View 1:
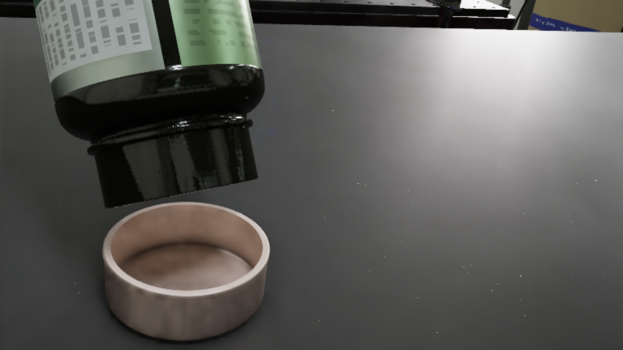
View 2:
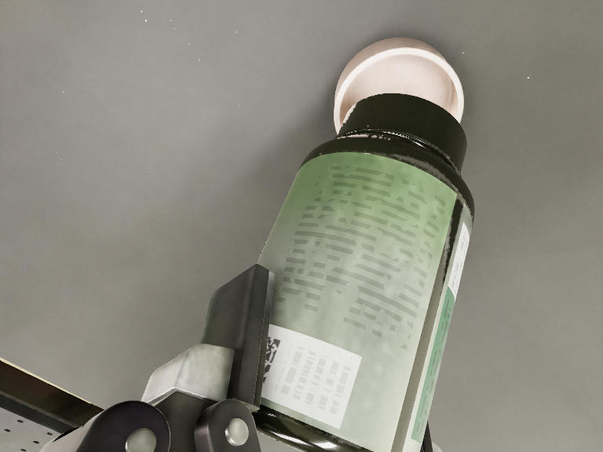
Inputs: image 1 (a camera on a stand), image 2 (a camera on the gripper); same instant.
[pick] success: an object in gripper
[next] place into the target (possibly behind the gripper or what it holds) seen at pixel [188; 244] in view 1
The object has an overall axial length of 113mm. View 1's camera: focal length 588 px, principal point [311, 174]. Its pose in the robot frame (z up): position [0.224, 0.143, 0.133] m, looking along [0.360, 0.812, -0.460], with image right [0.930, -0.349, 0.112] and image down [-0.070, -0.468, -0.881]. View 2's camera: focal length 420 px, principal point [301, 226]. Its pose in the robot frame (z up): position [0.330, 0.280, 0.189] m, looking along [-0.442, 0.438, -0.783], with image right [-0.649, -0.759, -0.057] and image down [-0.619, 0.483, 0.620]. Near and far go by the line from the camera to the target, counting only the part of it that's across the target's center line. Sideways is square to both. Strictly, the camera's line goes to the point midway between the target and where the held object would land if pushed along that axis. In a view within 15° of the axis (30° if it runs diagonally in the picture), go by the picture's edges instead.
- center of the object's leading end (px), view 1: [183, 193]
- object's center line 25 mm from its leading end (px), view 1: [168, 115]
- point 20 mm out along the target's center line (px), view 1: [189, 191]
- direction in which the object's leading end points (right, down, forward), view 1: [0.19, 0.98, 0.02]
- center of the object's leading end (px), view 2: [402, 138]
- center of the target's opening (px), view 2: [397, 114]
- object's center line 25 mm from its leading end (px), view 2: [384, 191]
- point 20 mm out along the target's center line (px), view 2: [403, 135]
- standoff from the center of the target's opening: 19 mm
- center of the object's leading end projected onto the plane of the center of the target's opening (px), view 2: [396, 118]
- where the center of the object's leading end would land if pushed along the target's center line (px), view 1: [183, 242]

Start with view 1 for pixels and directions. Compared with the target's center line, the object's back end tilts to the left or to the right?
left

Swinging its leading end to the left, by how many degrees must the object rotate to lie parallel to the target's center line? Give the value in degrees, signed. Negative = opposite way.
+12

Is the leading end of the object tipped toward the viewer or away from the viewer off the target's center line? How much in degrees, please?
29° toward

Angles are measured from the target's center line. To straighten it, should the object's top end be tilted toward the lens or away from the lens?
Toward the lens, 29 degrees.

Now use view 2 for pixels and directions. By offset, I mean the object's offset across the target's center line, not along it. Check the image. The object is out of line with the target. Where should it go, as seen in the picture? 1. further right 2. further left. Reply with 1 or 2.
1
